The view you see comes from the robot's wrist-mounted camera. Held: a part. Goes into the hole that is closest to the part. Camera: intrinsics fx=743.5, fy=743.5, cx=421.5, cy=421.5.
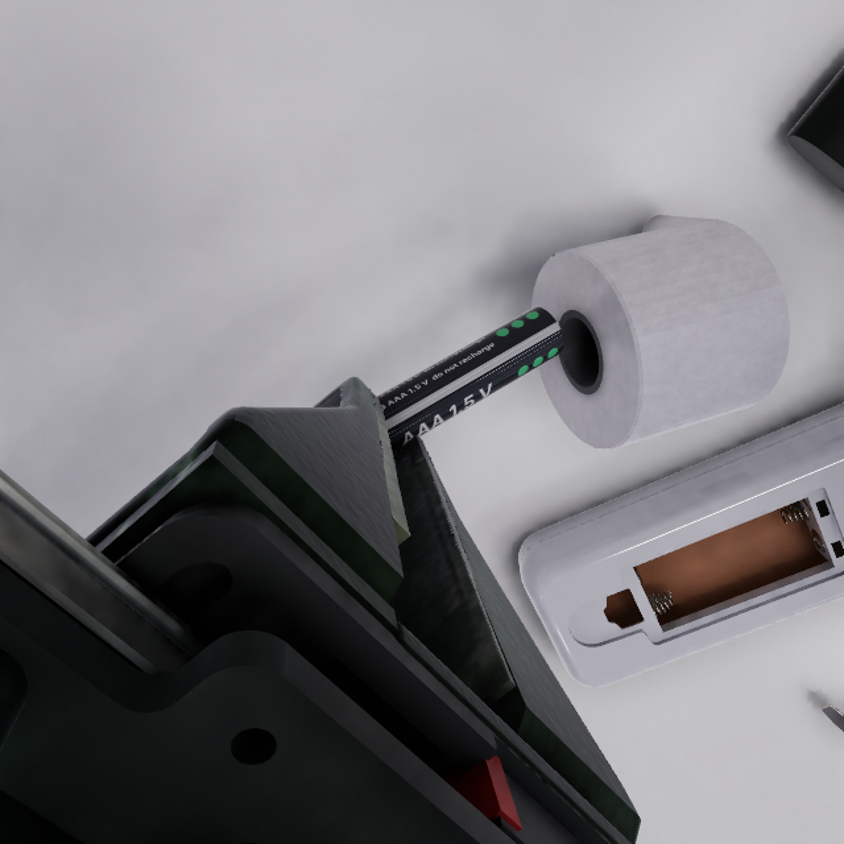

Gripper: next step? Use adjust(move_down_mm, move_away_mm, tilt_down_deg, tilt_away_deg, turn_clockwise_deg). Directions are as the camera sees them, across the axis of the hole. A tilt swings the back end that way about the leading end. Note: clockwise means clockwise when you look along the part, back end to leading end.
adjust(5.9, 1.5, -14, 1, 0)
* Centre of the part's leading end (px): x=549, y=329
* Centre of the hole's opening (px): x=579, y=352
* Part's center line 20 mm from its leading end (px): x=464, y=378
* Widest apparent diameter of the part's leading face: 53 px
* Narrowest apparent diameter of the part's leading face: 24 px
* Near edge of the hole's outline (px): x=597, y=348
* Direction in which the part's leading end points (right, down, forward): [0.83, -0.49, 0.26]
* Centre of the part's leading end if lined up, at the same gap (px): x=553, y=359
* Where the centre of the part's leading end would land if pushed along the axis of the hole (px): x=575, y=322
